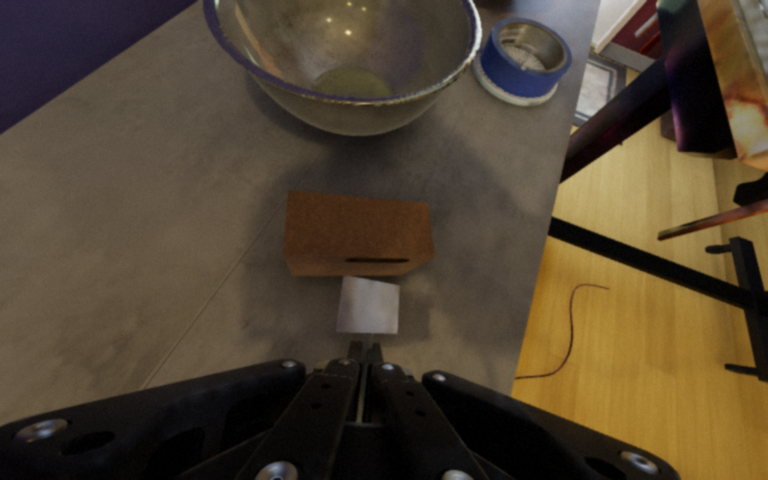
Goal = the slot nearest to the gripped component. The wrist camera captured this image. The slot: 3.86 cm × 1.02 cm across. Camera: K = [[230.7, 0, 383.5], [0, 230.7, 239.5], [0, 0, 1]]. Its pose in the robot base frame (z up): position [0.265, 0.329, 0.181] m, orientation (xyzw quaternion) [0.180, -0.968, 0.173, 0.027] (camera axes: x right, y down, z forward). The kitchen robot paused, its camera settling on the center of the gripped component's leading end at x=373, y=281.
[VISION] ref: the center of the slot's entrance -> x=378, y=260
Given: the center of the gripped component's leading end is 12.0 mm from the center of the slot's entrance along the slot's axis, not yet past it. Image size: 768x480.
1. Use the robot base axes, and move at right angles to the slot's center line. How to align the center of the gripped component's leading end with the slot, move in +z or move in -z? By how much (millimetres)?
Unclear from this view: somewhere between 8.0 mm -z and 2.0 mm +z. I'd look again from closer, or from another side.
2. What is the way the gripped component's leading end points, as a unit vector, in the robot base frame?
[0.27, -0.96, 0.02]
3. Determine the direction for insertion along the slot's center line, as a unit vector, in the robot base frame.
[0.40, -0.92, 0.00]
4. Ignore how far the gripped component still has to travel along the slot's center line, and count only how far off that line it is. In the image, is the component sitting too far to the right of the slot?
No
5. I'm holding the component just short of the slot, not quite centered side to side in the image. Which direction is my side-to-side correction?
Rightward.
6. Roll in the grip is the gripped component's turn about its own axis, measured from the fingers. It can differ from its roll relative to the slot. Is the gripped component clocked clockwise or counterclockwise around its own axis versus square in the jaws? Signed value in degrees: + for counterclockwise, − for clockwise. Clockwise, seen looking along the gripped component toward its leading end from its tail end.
-34
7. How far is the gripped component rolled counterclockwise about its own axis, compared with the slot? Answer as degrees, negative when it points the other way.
-24
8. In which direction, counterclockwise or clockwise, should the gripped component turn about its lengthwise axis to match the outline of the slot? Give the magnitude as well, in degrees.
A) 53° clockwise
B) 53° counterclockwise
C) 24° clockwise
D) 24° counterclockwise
D
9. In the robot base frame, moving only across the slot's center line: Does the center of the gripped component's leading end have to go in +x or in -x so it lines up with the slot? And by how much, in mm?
-x, 2.9 mm
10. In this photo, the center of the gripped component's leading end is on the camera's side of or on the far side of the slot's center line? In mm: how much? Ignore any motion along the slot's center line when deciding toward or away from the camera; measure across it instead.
Hard to tell from this view: probably between 5.0 mm to the camera's side and 6.0 mm to the far side. A closer look or another angle would help.
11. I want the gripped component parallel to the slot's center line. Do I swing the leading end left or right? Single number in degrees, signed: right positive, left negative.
-8
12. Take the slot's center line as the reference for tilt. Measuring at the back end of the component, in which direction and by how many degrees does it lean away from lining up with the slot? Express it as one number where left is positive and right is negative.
+8°
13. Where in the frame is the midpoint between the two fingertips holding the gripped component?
x=363, y=361
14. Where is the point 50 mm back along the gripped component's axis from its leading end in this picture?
x=364, y=384
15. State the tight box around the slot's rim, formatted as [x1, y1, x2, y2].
[344, 258, 409, 262]
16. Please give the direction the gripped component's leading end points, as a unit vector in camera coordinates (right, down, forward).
[0.07, -0.95, 0.31]
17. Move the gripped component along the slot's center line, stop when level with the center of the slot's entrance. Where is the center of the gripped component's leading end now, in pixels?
x=372, y=260
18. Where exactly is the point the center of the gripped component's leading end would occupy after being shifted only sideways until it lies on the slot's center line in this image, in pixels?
x=379, y=281
